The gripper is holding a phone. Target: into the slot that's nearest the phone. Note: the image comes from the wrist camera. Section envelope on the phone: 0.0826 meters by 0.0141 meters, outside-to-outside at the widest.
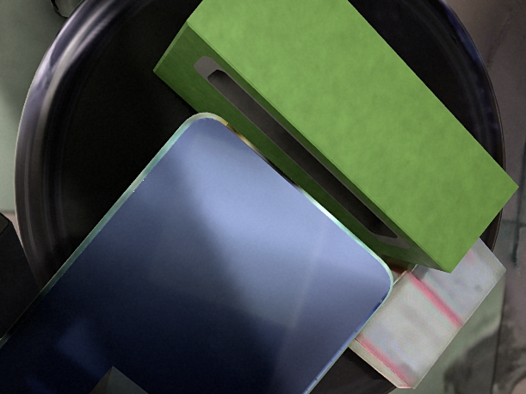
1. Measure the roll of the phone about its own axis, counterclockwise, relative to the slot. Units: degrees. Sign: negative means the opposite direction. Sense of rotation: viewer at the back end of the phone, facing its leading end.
8.0
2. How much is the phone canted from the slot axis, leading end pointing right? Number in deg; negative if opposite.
1.2
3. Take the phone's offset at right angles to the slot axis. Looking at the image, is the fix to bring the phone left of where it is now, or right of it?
The fix is to bring it left.
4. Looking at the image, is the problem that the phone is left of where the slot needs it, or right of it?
It's right of it.
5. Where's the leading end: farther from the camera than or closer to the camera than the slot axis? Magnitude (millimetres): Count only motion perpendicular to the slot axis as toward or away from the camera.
closer, 21.3 mm
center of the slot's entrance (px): (304,159)
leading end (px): (302,192)
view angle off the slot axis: 74.0 deg
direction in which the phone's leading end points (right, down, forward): [0.64, -0.77, 0.02]
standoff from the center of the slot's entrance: 14.7 mm
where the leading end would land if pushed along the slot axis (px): (331,155)
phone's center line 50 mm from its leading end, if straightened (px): (201,318)
